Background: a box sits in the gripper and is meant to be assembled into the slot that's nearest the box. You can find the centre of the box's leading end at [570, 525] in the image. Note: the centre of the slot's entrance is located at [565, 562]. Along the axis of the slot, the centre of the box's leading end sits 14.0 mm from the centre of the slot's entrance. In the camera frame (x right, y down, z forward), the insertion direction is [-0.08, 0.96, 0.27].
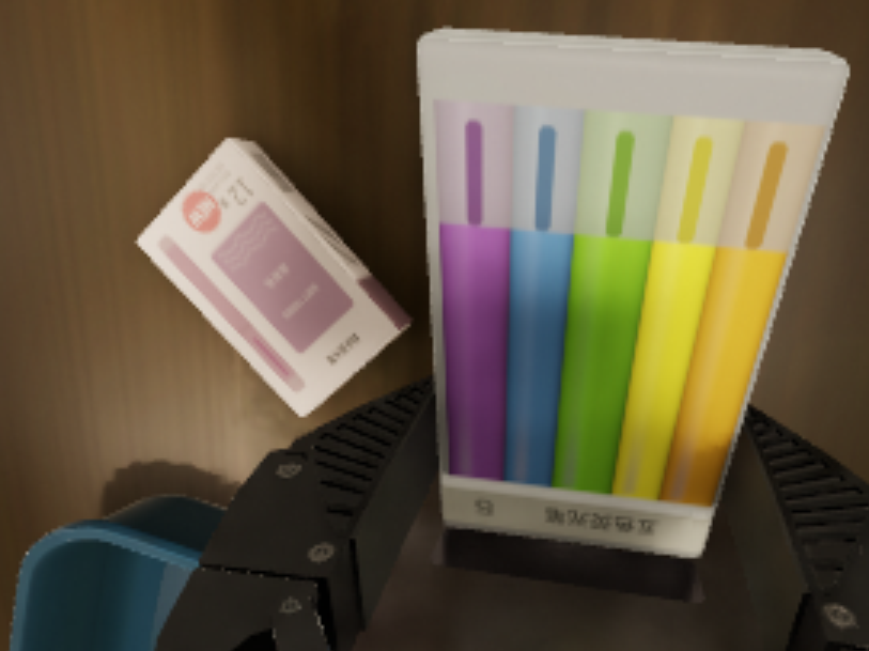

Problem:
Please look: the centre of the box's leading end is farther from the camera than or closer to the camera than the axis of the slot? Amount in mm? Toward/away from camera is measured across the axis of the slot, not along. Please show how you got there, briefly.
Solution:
Leading end at [570, 525], slot at [565, 562]
Gap along the axis ≈ 14.0 mm
Pushed straight in, it lands at [566, 563]
Its miss has a component of 1.3 px closer to the camera
Scale that way ≈ 1.84 px/mm
Offset = 1.3 / 1.84 = 0.7 mm
So: closer, 0.7 mm

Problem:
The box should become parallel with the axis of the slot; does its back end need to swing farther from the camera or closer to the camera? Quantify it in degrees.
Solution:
farther, 18°

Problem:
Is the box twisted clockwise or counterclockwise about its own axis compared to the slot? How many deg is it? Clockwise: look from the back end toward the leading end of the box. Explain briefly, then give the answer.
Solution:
Across its leading end, its midline runs from [448, 509] to [697, 541]
Matched to the slot, that would run from [448, 508] to [697, 542]
So it's rolled about 1° counterclockwise
So: counterclockwise, 1°

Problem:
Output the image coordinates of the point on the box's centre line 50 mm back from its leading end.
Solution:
[585, 399]

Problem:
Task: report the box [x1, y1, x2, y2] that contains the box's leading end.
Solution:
[442, 491, 700, 562]

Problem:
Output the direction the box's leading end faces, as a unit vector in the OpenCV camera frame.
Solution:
[-0.04, 0.84, 0.55]

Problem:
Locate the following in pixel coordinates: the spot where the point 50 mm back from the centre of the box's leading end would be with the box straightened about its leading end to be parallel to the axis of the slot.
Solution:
[587, 374]
